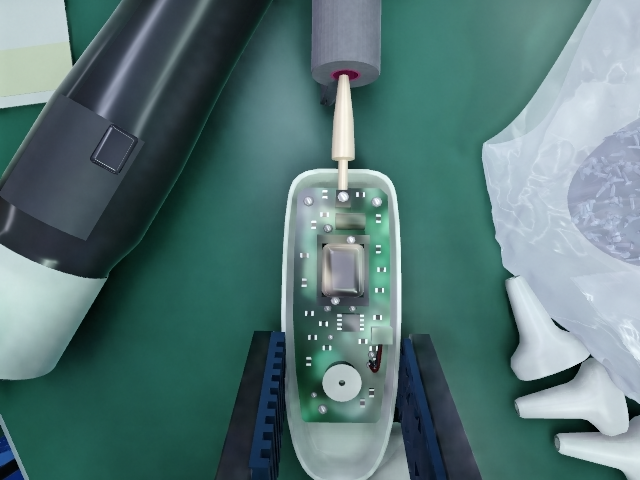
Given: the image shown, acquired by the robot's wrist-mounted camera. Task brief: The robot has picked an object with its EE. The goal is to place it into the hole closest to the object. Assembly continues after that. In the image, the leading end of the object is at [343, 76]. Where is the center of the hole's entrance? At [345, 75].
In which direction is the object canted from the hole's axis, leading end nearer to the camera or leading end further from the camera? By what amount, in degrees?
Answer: 1 deg further

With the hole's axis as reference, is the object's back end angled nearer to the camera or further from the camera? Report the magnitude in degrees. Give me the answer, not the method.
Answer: 1 deg nearer
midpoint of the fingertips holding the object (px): [340, 363]
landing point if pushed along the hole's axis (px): [343, 72]

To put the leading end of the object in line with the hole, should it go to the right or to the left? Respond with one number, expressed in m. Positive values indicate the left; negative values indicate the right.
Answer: -0.0005
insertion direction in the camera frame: [0.01, -1.00, 0.00]
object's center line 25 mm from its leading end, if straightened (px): [342, 160]
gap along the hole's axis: 0.0013 m

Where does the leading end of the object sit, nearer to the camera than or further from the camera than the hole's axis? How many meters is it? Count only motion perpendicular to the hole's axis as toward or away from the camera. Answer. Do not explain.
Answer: 0.0023 m nearer

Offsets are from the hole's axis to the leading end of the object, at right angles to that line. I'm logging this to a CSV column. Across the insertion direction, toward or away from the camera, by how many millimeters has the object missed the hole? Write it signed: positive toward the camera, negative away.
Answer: 2.3
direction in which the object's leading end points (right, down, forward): [0.01, -1.00, 0.02]

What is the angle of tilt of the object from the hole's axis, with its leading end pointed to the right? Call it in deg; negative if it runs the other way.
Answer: 0
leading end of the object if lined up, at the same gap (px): [345, 79]
